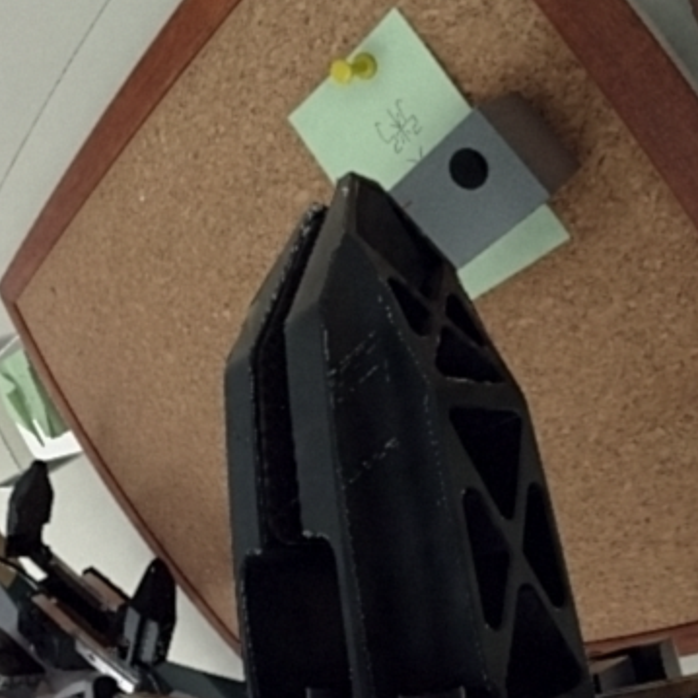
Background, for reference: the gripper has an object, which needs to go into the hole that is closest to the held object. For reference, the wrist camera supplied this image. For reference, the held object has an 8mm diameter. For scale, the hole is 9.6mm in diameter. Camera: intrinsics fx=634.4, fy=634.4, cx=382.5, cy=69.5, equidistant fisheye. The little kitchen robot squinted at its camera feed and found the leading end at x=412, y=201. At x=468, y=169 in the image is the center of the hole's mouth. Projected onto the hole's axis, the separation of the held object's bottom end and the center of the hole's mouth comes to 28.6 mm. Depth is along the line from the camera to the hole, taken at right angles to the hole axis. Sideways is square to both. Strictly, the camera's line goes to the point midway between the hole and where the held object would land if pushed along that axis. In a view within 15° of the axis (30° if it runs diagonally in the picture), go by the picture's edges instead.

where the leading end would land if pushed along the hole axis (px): x=476, y=164
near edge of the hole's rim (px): x=485, y=158
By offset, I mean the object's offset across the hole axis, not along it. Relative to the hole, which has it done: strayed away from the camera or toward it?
toward
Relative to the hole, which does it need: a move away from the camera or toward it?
away
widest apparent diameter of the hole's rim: 44 px
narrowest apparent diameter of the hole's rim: 39 px
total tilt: 1°
